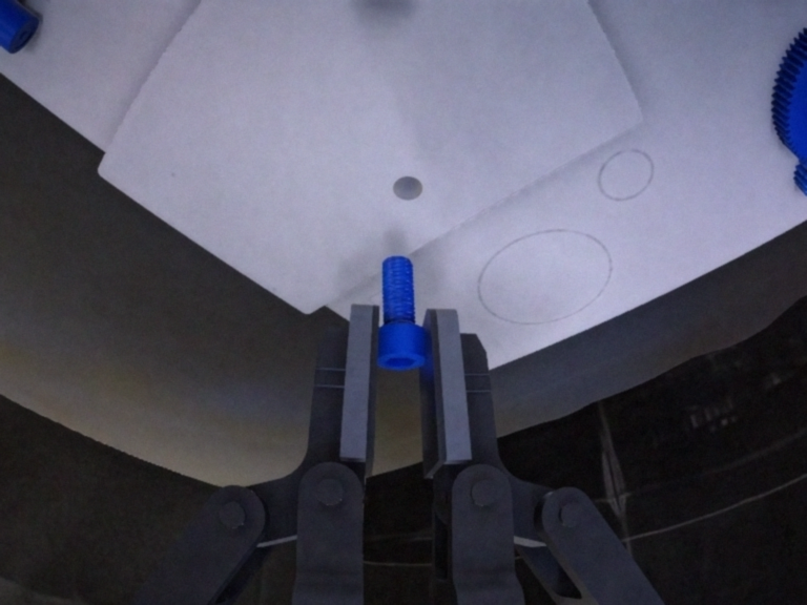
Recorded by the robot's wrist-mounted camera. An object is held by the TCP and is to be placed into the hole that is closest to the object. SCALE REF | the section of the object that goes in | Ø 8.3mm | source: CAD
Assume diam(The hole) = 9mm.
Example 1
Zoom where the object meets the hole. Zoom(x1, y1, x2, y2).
zoom(280, 130, 560, 410)
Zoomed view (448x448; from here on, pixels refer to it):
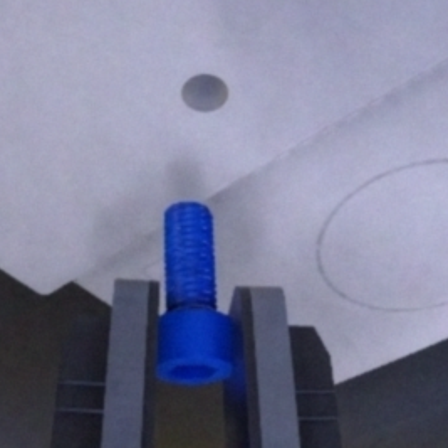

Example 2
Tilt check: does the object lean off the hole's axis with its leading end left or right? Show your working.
Leading end at (188, 214)
20 mm back along its center line: (192, 322)
If it were straight, that would be at (186, 308)
The difference has a component of 5.9 px right
At about 6.44 px/mm, that's 5.9 / 6.44 = 0.9 mm
Its tail end leans asin(0.9 / 20) = 3° that way, so its leading end points left
Answer: Left

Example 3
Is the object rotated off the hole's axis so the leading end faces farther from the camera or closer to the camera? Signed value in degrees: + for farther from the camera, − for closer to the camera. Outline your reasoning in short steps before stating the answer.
If it were straight, the object would be seen about 45° from end-on
It's seen about 58° from end-on
Its tail end leans 58 - 45 = 13° farther from the camera, so its leading end points closer to the camera
Answer: -13

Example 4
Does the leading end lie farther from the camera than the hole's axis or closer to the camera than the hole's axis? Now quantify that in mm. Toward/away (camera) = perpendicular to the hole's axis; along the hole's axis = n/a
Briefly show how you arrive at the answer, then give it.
Leading end at (188, 214), hole at (205, 94)
Gap along the axis ≈ 27.5 mm
Pushed straight in, it lands at (190, 117)
Its miss has a component of 23.5 px farther from the camera
Scale that way ≈ 4.05 px/mm
Offset = 23.5 / 4.05 = 5.8 mm
Answer: Farther, 5.8 mm

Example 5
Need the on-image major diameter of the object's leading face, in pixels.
48 px

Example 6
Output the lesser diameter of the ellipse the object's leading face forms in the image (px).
25 px

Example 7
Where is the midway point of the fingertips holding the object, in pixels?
(194, 351)

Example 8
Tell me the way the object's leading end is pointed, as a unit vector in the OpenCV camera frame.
[-0.04, -0.89, 0.45]
